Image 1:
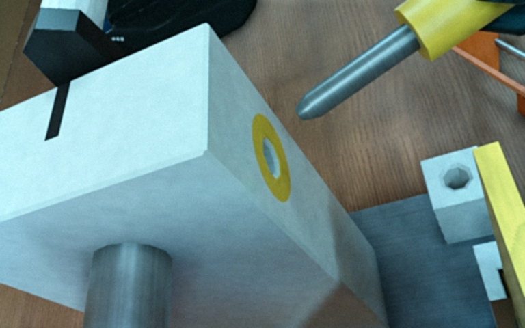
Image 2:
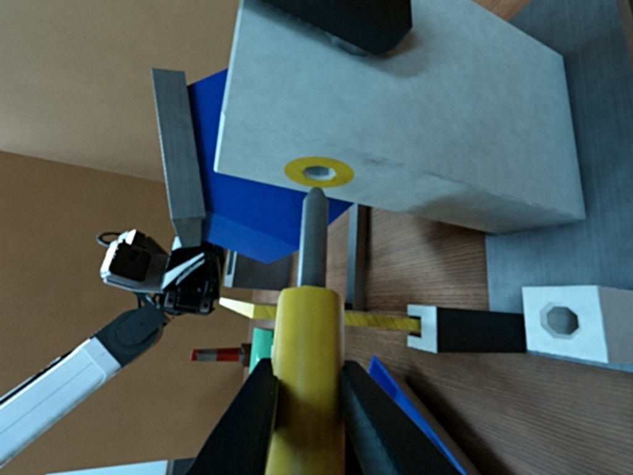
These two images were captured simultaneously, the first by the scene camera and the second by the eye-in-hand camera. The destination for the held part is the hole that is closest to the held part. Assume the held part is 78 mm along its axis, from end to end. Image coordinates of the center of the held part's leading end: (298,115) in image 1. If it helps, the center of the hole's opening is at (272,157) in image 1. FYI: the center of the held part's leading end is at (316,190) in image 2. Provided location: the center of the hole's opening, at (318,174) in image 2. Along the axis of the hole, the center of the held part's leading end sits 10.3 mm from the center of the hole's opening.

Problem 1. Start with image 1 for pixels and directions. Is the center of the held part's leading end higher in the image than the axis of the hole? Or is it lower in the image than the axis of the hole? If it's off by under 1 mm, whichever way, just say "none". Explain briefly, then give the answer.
Leading end at (298,115), hole at (272,157)
Gap along the axis ≈ 10.3 mm
Pushed straight in, it lands at (265,126)
Its miss has a component of 31.8 px toward the top of the picture
Scale that way ≈ 3.53 px/mm
Offset = 31.8 / 3.53 = 9.0 mm
So: Higher
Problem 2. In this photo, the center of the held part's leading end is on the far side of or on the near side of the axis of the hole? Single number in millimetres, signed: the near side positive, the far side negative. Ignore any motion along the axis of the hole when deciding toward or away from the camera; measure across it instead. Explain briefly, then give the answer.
Image 1: leading end at (298,115), hole at (272,157)
Image 2: leading end at (316,190), hole at (318,174)
Let g be the gap along the axis, d the offset away from image 1's camera, and s the offset downward in image 1
s ≈ -9.0 mm
In image 1 it looks 10.5 mm out along the axis: 0.95 g + 0.31 d + 0.01 s = 10.5
In image 2 it looks -0.3 mm across the axis (right is positive): 0.95 d + 0.3 s = -0.3
Solving: g = 10.3 mm, d = 2.5 mm
So: -2.5
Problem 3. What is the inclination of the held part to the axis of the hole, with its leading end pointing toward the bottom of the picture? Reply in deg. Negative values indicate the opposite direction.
+16
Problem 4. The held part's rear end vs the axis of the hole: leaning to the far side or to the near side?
Far side
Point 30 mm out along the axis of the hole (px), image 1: (376,124)
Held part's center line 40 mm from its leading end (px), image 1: (424,26)
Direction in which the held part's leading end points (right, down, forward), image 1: [-0.80, 0.55, 0.22]
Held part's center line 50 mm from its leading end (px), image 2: (307,352)
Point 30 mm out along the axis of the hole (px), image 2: (313,254)
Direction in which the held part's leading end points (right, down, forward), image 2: [0.04, -0.86, 0.51]
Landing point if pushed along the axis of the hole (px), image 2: (318,161)
